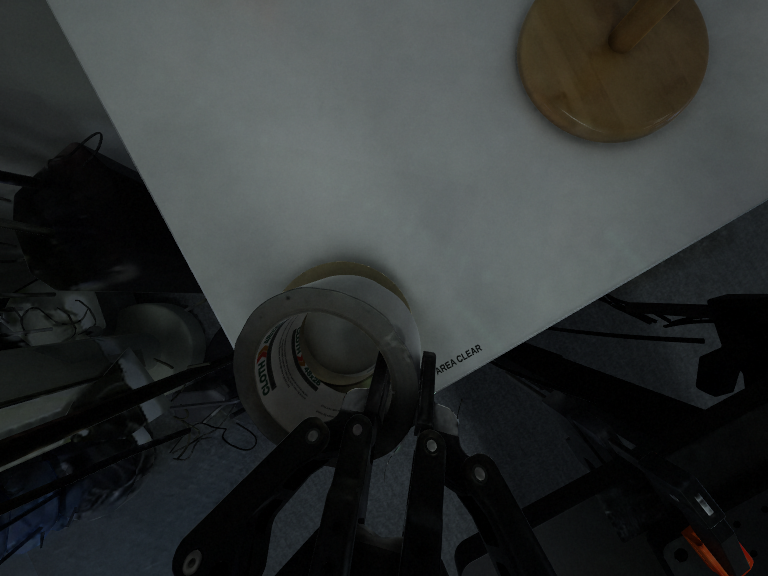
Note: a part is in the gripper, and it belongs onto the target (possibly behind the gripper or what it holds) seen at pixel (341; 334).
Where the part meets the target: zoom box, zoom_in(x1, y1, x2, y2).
zoom_in(170, 160, 520, 510)
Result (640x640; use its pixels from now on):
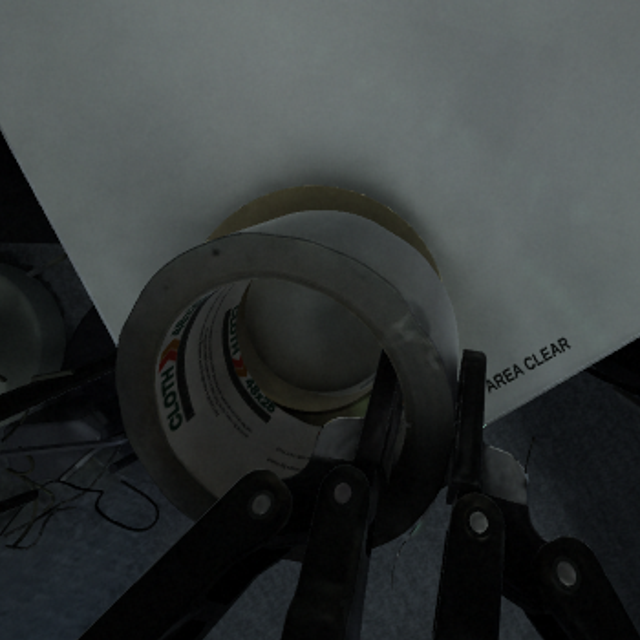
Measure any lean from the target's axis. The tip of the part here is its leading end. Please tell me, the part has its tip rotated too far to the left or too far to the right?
Too far to the right.
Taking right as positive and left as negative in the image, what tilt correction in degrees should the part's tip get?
-9.1°
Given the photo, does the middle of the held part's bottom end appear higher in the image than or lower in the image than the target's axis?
lower
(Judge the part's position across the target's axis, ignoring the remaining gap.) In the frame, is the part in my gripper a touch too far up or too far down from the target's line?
down
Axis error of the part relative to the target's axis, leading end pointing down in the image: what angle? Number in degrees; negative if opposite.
-12.3
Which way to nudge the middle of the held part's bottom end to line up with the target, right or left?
left
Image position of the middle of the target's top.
[313, 319]
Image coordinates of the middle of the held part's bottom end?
[327, 338]
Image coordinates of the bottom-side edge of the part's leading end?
[334, 455]
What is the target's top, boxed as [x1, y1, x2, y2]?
[178, 185, 447, 458]
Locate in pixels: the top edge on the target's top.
[314, 184]
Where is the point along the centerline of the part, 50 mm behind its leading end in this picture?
[273, 409]
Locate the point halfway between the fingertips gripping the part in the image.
[431, 358]
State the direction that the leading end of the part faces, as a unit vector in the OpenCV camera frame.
[0.16, -0.17, 0.97]
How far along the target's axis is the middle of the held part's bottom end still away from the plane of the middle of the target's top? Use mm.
Hard to tell from nearly end-on: roughly 4 to 25 mm. A look from the side would help.
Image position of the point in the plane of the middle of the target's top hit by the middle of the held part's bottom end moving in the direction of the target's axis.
[332, 331]
